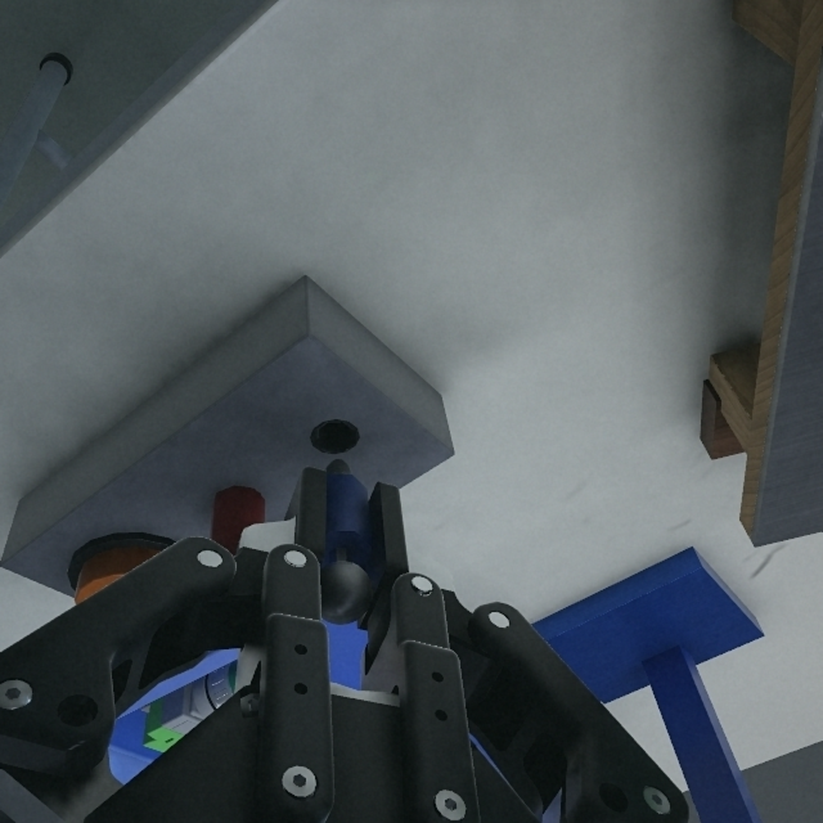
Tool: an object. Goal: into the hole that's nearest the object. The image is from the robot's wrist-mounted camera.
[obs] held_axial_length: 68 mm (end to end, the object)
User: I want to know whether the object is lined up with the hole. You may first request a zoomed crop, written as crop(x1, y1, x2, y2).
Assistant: crop(260, 410, 440, 590)
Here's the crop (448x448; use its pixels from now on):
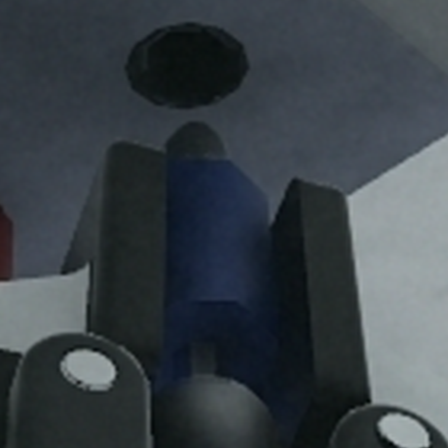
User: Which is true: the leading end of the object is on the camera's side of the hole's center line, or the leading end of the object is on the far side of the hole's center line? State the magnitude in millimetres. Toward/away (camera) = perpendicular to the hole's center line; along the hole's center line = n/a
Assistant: Far side, 5.8 mm
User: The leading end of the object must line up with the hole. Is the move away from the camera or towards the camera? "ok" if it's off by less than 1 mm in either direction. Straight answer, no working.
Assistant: Towards
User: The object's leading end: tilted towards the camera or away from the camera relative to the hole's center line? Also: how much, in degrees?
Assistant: Away, 17.0°
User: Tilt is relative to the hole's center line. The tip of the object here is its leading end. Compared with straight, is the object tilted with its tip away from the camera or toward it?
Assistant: It's tilted with its tip away from the camera.
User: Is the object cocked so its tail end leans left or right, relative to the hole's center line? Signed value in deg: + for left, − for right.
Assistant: 1.6
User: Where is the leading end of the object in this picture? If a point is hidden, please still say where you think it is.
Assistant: [194, 137]
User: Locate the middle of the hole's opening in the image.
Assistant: [187, 67]
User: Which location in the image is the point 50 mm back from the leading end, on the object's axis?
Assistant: [201, 389]
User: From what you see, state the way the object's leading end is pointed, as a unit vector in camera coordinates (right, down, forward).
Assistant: [-0.10, -0.45, 0.89]
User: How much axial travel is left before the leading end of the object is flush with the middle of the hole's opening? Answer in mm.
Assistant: 6.7 mm
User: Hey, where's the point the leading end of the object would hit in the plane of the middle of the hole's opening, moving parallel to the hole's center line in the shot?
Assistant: [191, 98]
